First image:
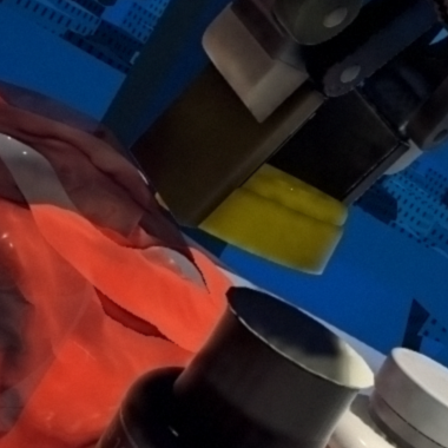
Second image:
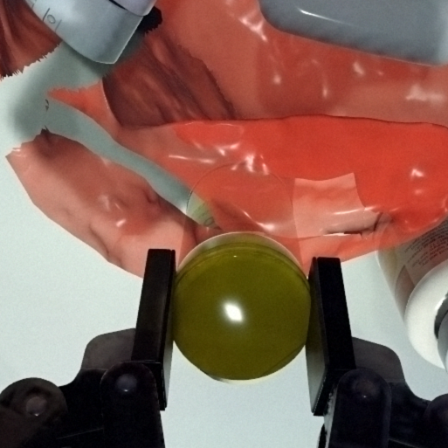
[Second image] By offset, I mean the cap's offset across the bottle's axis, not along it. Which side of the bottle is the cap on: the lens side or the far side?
the lens side

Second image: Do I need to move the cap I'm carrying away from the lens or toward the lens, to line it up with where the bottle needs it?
I need to move it away from the lens.

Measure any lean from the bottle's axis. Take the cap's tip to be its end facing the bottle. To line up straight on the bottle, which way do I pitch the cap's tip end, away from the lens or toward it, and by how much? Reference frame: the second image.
Toward the lens, 8°
